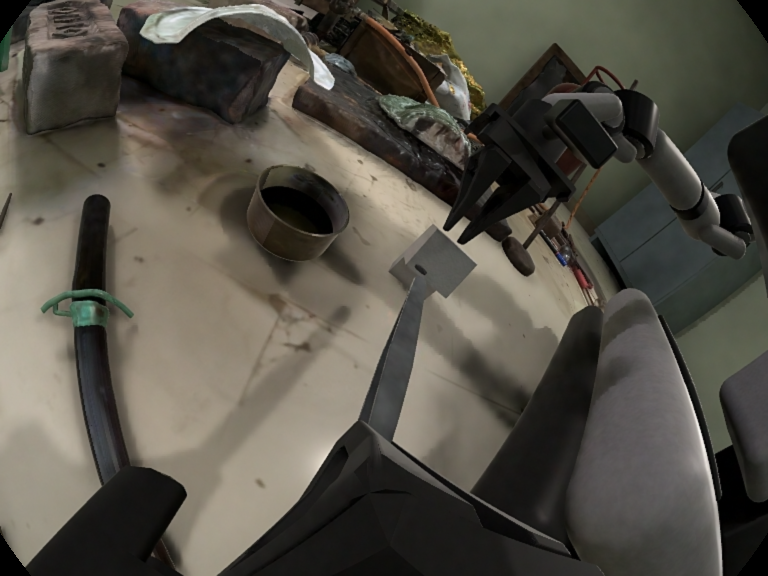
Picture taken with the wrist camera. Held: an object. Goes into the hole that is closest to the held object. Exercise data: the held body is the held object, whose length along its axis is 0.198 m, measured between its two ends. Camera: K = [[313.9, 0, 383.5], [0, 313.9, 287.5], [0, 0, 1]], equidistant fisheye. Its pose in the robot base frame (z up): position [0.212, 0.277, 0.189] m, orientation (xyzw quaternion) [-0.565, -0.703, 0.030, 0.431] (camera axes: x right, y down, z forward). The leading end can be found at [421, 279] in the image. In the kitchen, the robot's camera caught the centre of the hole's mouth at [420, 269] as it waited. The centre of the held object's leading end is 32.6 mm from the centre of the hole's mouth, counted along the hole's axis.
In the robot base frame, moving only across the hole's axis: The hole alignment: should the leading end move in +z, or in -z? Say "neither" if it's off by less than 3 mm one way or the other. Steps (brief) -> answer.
Move right ≈ 2.5 mm, along [0.04, 0.81, 0.58]
Move down in the image ≈ 0.5 mm, along [0.54, 0.48, -0.69]
z: 2.5 × 0.58 + 0.5 × -0.69 = 1.1 mm
Answer: neither

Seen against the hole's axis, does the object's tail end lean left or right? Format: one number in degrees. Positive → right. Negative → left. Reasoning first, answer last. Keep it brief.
Leading end at [421, 279]
50 mm back along its center line: [412, 310]
If it were straight, that would be at [427, 301]
The difference has a component of 14.9 px left
At about 1.59 px/mm, that's 14.9 / 1.59 = 9.4 mm
Its tail end leans asin(9.4 / 50) = 11° that way, so its leading end points right
Answer: -11

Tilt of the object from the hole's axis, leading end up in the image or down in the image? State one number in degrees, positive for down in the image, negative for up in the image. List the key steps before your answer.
Leading end at [421, 279]
50 mm back along its center line: [412, 310]
If it were straight, that would be at [427, 301]
The difference has a component of 9.4 px down in the image
At about 1.49 px/mm, that's 9.4 / 1.49 = 6.3 mm
Its tail end leans asin(6.3 / 50) = 7° that way, so its leading end points up in the image
Answer: -7

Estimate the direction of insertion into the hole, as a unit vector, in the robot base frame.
[-0.84, 0.34, -0.42]

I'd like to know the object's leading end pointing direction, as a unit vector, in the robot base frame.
[-0.88, 0.42, -0.21]
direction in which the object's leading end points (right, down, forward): [0.22, -0.41, 0.88]
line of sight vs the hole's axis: 15°
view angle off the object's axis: 24°
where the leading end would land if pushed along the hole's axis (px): [417, 269]
